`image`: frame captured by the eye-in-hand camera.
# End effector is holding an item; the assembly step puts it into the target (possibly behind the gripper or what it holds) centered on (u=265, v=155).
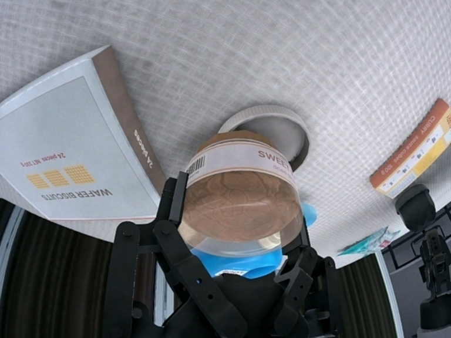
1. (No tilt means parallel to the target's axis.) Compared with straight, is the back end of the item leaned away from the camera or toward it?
Toward the camera
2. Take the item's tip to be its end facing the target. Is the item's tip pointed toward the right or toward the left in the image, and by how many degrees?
Toward the right, 3°
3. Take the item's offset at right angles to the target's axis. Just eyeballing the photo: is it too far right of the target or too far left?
It's too far left.
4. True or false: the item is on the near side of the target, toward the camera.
False
